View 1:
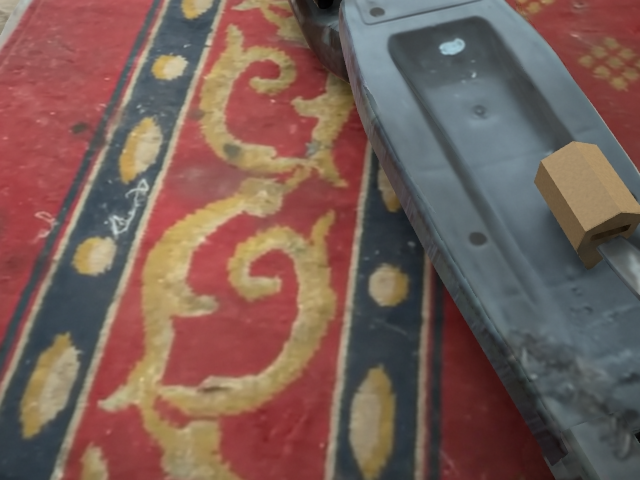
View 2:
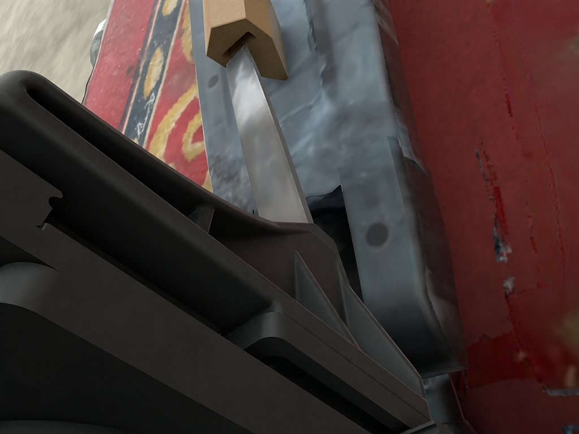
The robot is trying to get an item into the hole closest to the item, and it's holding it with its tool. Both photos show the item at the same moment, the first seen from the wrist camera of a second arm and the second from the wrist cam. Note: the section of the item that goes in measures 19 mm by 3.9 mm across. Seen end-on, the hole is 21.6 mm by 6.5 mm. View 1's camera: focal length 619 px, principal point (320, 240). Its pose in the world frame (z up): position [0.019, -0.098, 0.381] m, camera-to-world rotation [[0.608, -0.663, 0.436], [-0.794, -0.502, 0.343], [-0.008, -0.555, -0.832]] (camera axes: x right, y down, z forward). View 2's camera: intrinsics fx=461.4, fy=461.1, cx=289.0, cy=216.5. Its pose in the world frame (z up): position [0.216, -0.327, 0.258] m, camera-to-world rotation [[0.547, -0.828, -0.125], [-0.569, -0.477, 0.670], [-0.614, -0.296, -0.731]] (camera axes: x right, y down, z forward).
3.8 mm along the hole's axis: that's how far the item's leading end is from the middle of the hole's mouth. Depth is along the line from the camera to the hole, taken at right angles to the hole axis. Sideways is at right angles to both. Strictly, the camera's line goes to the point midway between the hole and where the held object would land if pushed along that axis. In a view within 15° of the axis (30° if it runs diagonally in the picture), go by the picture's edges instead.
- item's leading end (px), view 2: (236, 55)
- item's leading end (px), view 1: (608, 241)

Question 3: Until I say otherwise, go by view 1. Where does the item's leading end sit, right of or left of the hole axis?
left
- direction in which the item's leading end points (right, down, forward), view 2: [-0.23, -0.78, 0.58]
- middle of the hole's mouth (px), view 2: (238, 46)
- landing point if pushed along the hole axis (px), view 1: (604, 235)

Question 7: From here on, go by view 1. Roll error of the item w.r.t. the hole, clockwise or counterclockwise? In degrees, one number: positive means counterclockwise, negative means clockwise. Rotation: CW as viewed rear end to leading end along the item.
-0.9
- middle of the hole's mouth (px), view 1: (609, 232)
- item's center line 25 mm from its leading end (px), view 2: (244, 84)
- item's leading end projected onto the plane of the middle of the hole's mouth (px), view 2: (235, 50)

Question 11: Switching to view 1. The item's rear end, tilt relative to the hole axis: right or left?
right

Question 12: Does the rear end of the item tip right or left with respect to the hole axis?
right
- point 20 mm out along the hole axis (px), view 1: (631, 265)
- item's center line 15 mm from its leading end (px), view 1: (629, 263)
